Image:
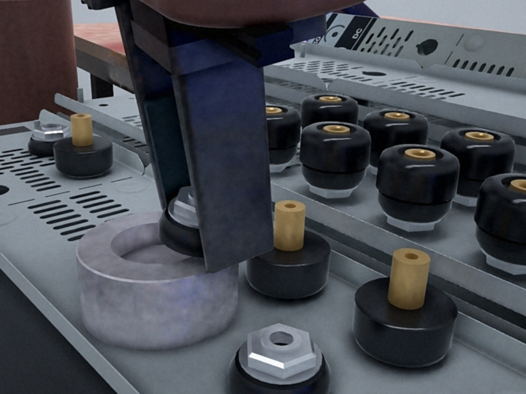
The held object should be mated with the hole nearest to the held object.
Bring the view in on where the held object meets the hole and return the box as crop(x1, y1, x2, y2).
crop(40, 70, 340, 370)
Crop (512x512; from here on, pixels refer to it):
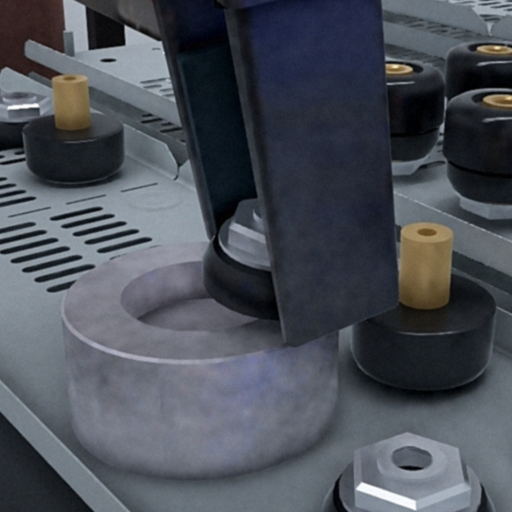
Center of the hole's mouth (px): (202, 293)
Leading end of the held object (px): (279, 278)
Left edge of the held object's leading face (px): (201, 276)
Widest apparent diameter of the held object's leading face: 152 px
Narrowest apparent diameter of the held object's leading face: 78 px
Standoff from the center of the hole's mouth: 5 mm
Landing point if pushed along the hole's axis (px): (279, 301)
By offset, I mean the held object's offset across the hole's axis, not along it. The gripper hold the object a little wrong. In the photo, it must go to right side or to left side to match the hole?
Left side
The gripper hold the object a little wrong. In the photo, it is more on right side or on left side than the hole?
Right side
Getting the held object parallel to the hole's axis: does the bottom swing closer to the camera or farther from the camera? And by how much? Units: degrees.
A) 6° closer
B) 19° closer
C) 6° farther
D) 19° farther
A
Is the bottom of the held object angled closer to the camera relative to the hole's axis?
No
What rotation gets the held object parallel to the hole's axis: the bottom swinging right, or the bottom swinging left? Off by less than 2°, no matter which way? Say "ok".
Right
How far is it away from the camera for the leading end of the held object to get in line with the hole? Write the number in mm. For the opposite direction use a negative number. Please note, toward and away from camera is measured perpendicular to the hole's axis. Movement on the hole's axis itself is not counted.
5
